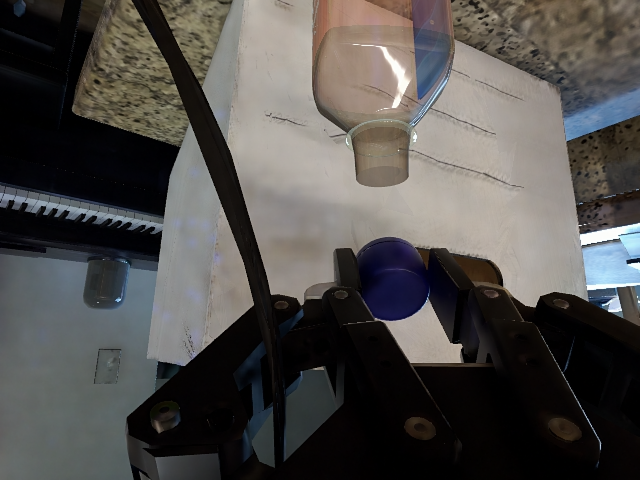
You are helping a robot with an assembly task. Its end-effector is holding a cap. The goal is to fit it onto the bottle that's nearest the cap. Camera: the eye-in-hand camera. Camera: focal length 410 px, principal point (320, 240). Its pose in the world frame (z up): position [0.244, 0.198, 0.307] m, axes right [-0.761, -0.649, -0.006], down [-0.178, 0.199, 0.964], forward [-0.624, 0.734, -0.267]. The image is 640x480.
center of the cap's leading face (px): (386, 264)
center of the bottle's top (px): (382, 177)
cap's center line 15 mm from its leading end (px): (391, 285)
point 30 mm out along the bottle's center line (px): (384, 243)
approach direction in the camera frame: [0.01, -0.96, 0.27]
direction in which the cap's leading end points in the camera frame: [0.00, -0.52, 0.86]
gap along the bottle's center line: 37.0 mm
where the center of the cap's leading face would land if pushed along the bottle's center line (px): (383, 187)

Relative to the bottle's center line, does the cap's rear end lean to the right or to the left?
right

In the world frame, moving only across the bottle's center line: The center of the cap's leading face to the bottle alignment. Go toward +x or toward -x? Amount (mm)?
8.6 mm +x

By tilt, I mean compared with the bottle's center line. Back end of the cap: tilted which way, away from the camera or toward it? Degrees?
Toward the camera, 43°

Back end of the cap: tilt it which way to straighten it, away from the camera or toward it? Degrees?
Away from the camera, 43°

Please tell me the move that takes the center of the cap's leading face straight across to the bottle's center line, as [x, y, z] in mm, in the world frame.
[8.6, -6.6, 0.0]

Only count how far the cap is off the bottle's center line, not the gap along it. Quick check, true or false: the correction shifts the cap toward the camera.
True

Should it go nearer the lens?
Yes

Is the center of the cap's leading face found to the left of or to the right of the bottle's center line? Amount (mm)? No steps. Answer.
0.5 mm right

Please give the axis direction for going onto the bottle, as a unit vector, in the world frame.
[0.00, 0.00, -1.00]
